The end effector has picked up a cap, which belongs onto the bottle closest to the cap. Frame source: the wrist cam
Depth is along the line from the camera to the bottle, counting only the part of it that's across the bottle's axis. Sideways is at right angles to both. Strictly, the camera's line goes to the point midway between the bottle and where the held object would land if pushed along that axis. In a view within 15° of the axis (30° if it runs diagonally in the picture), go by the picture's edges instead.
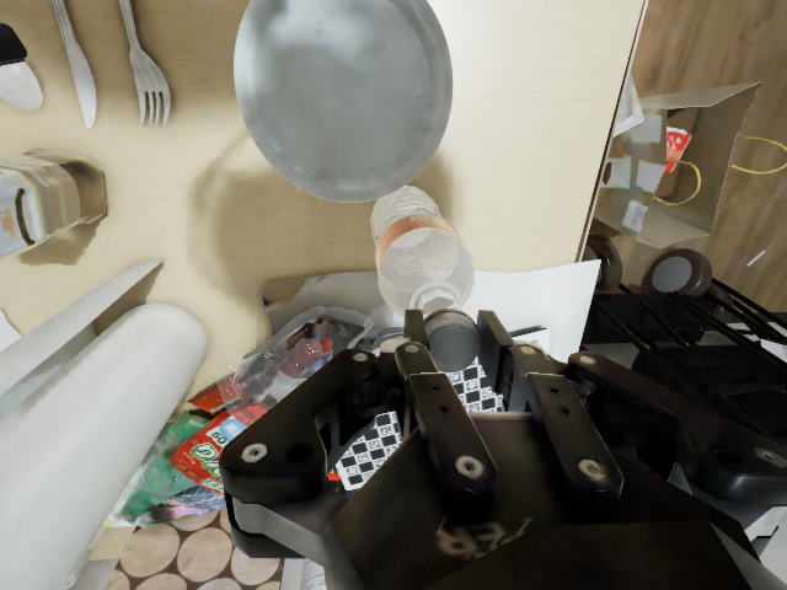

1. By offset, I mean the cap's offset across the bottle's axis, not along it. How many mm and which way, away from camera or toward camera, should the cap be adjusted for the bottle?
5 mm away from the camera.

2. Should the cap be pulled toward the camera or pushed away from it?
pushed

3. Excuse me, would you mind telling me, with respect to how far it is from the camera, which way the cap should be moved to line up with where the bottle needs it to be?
Farther from the camera

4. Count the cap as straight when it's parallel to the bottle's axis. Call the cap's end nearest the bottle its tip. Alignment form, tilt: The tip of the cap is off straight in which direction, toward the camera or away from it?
The tip is off straight by 9° away from the camera.
